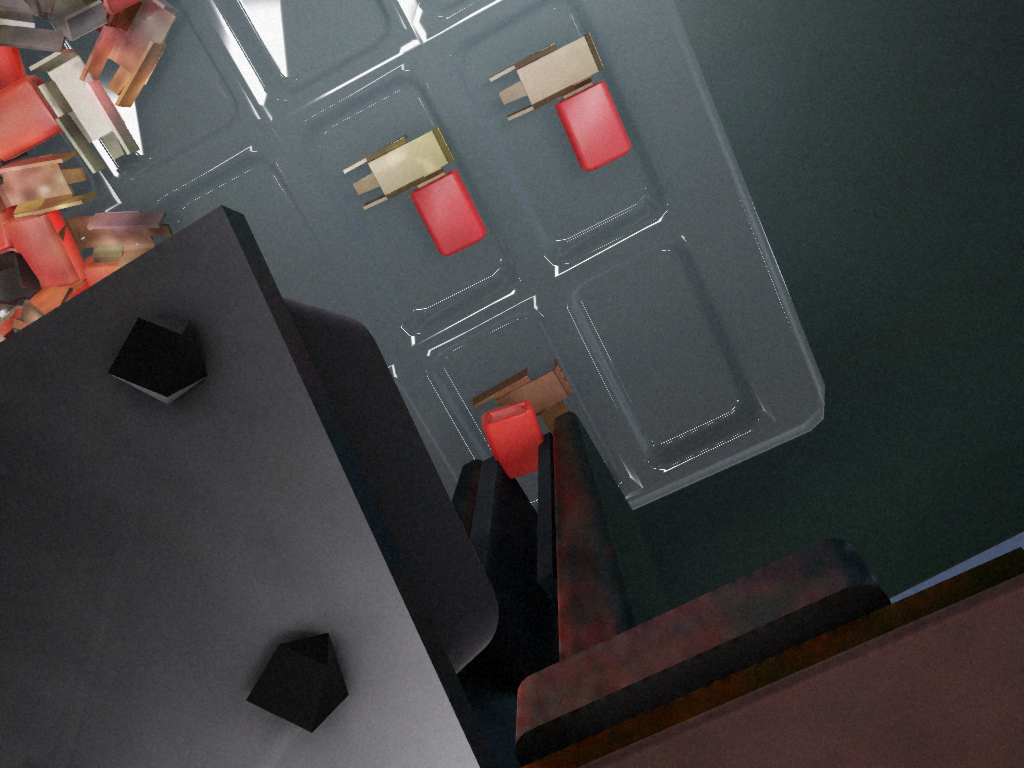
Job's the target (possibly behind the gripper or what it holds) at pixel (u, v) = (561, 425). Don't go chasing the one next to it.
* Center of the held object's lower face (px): (515, 432)
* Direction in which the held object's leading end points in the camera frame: [-0.09, -0.51, 0.85]
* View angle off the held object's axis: 34.5 deg
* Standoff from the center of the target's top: 10.2 mm
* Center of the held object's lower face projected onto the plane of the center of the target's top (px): (513, 407)
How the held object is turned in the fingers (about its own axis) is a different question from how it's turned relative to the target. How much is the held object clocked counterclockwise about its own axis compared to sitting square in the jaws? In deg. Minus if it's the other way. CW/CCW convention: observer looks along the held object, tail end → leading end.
-12.9
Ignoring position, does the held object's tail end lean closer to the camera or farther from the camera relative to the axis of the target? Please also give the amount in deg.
Farther, 10.5 deg
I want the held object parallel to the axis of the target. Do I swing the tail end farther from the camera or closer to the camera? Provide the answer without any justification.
Closer
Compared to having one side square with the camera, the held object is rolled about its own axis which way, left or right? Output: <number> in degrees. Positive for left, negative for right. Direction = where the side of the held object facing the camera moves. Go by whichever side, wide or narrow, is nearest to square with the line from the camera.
8.6
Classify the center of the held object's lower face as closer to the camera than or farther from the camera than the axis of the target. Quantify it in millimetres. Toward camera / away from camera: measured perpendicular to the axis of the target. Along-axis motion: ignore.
Closer, 4.6 mm
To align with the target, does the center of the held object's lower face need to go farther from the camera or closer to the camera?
Farther
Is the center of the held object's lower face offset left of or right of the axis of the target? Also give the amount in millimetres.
Left, 7.5 mm
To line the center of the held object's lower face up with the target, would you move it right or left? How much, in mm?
Right, 7.5 mm
